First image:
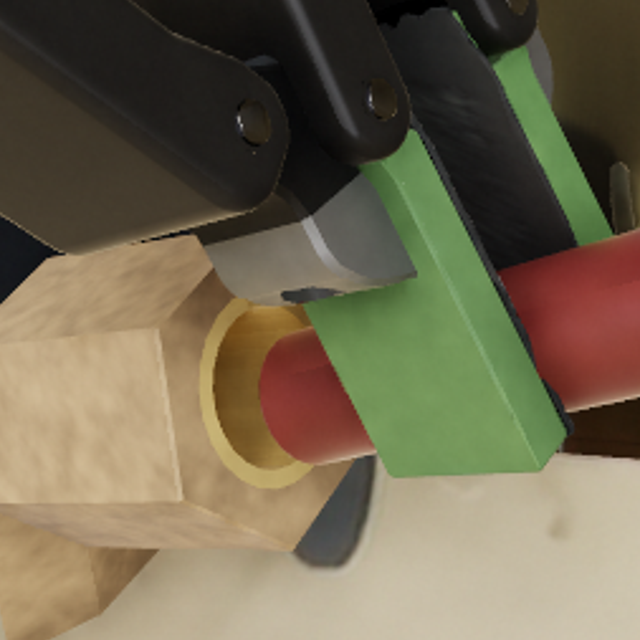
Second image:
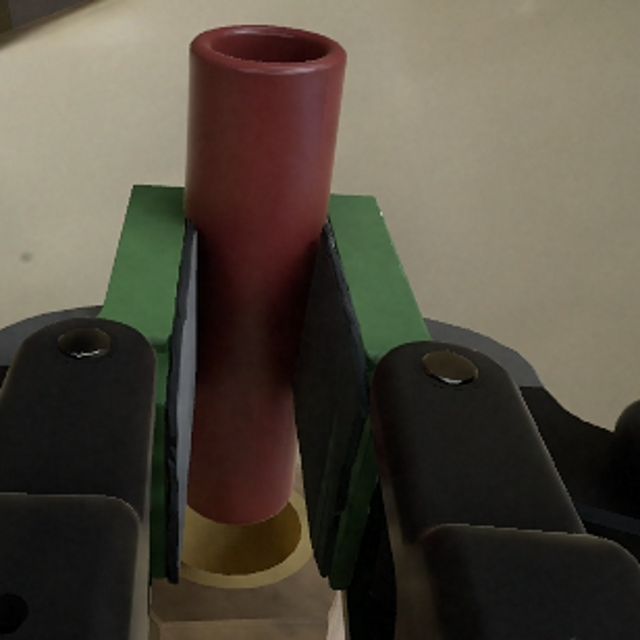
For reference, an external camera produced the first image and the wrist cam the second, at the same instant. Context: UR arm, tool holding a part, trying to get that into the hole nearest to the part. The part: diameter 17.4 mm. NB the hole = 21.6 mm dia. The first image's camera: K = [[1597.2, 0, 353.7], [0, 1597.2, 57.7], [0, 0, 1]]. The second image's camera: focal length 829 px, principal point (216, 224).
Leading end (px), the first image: (305, 398)
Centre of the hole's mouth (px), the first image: (271, 386)
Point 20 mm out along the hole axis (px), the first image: (385, 378)
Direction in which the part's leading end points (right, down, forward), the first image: [-0.69, 0.31, 0.65]
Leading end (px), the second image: (234, 481)
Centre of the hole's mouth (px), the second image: (228, 521)
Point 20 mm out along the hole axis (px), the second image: (237, 404)
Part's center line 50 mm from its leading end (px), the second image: (258, 174)
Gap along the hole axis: 5.7 mm
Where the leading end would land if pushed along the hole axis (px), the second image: (231, 513)
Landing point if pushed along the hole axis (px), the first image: (274, 400)
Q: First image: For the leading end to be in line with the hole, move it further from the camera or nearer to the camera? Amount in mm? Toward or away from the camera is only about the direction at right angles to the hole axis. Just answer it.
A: Nearer, 0.5 mm
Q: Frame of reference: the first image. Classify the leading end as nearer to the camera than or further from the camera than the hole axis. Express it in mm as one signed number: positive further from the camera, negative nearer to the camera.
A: 0.5
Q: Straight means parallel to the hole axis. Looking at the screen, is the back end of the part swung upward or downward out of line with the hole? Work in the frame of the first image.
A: upward
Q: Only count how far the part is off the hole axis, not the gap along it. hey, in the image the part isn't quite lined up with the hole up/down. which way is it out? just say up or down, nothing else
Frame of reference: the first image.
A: down
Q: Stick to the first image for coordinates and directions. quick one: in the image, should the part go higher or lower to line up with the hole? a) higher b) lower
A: a
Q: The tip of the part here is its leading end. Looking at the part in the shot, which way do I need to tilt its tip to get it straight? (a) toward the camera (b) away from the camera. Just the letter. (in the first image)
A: a
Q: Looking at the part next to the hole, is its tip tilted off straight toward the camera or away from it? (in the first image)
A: Its tip is tilted off away from the camera.
